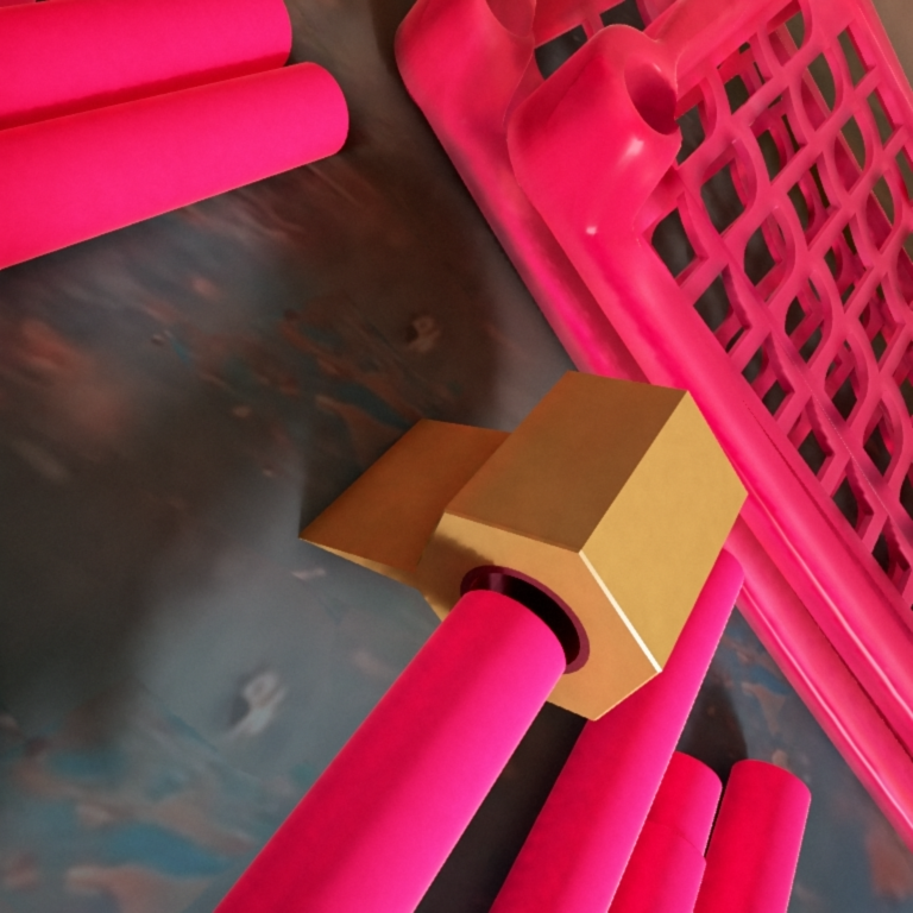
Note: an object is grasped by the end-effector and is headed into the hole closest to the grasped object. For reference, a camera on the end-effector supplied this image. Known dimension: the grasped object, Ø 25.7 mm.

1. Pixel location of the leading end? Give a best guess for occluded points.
[511, 634]

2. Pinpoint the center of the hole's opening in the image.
[522, 621]

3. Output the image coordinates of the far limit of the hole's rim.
[504, 647]

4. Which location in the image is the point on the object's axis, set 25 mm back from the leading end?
[443, 730]

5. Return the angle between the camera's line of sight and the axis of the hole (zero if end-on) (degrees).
58

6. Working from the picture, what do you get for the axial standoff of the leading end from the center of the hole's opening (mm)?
4.5

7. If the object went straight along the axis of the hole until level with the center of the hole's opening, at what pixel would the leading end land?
[521, 619]

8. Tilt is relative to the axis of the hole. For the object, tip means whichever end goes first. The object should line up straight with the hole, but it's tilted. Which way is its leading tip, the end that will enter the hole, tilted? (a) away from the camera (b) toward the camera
b

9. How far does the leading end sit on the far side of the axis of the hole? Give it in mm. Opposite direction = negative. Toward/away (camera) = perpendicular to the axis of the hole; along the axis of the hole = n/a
-0.6

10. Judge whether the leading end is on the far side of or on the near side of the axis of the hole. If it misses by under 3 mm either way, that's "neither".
neither
